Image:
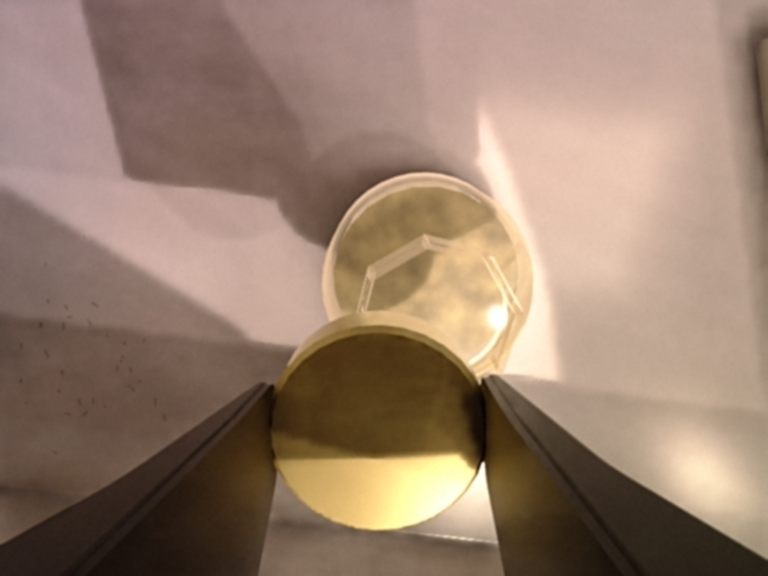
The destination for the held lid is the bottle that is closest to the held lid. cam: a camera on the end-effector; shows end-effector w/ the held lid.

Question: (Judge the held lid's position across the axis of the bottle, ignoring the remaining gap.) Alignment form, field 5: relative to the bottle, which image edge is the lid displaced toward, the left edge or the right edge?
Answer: Left edge
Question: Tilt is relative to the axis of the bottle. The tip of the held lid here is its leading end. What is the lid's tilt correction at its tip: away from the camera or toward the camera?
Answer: The tip needs 4° toward the camera.
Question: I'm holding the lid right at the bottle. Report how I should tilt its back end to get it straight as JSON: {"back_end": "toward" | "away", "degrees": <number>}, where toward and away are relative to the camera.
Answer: {"back_end": "away", "degrees": 4}
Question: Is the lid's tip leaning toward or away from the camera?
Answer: It's leaning away from the camera.
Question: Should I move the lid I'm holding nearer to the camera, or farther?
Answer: I should move it nearer.
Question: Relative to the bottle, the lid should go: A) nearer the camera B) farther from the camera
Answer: A
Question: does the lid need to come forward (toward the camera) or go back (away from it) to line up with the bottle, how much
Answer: forward, 13.6 mm
